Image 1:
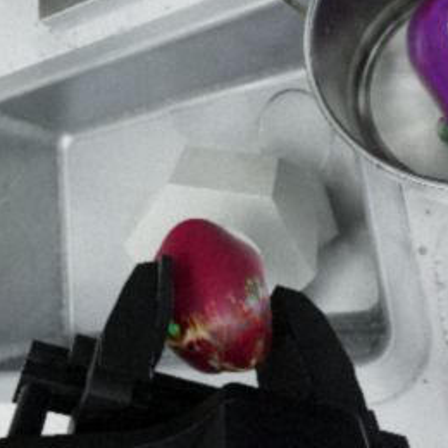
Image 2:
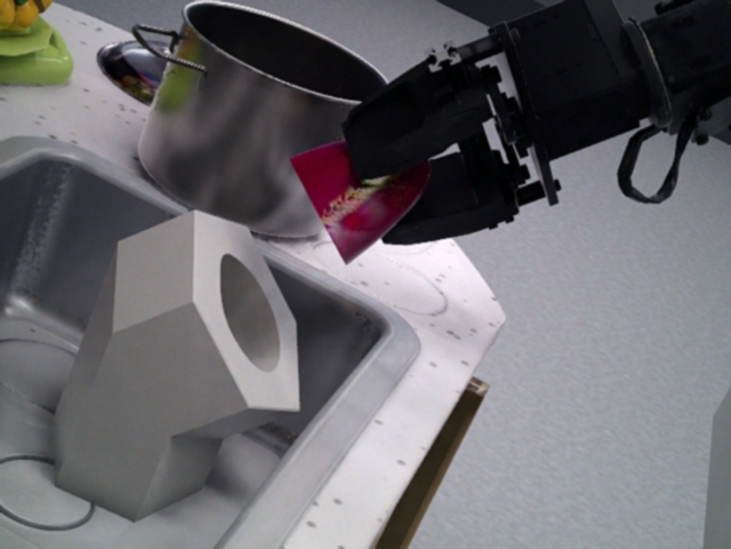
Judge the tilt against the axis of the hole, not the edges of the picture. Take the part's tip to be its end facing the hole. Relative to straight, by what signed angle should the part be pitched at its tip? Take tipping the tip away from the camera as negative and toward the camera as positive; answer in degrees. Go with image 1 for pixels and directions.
+14°
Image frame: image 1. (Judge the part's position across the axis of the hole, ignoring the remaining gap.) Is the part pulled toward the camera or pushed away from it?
pulled
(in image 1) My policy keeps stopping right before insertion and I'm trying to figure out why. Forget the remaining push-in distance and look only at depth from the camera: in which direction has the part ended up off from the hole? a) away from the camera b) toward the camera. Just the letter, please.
b
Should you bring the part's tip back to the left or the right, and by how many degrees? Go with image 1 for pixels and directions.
The right, 13°
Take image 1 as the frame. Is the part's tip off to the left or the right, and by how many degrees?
The left, 13°
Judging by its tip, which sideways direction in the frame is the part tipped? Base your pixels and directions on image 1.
Left
